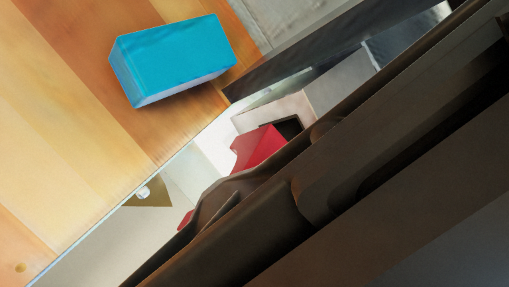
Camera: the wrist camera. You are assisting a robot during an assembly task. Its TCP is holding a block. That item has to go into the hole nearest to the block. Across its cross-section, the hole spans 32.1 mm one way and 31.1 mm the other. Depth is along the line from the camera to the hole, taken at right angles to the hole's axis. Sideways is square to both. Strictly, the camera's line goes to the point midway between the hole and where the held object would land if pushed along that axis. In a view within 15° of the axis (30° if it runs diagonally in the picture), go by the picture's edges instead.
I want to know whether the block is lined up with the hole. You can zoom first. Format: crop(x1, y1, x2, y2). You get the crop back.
crop(200, 50, 360, 210)
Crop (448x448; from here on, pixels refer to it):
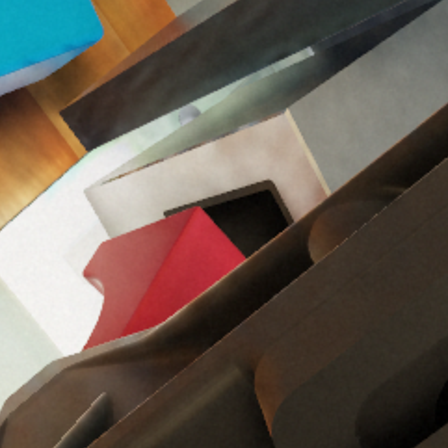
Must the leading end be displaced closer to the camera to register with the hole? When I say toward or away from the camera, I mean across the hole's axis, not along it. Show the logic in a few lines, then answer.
Leading end at [197, 276], hole at [254, 274]
Gap along the axis ≈ 10.0 mm
Pushed straight in, it lands at [229, 250]
Its miss has a component of 3.7 px farther from the camera
Scale that way ≈ 3.03 px/mm
Offset = 3.7 / 3.03 = 1.2 mm
Answer: yes
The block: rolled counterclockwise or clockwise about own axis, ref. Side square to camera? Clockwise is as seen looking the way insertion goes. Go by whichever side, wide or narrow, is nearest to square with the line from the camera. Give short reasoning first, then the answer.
Across its leading end, its midline runs from [146, 222] to [243, 326]
Square to the camera, that would run from [128, 239] to [265, 313]
So it's rolled about 30° clockwise
Answer: clockwise
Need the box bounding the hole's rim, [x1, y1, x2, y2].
[170, 188, 348, 346]
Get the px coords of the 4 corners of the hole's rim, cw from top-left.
[170, 217], [269, 188], [348, 338], [242, 346]
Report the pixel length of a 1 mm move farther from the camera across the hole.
3.1
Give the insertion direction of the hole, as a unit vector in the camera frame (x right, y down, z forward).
[0.68, -0.51, 0.53]
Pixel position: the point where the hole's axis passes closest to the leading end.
[222, 301]
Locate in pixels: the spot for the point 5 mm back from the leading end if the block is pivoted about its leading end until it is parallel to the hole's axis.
[179, 289]
